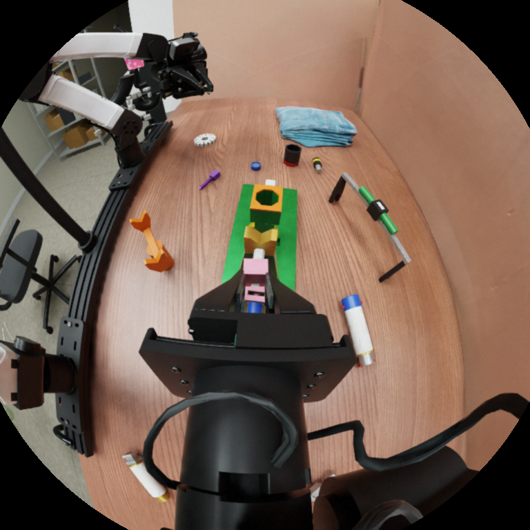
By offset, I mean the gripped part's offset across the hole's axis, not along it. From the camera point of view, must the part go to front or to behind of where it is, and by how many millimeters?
To behind, 7 mm

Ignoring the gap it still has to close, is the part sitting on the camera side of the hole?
Yes

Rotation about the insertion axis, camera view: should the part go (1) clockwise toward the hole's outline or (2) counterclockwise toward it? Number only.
1
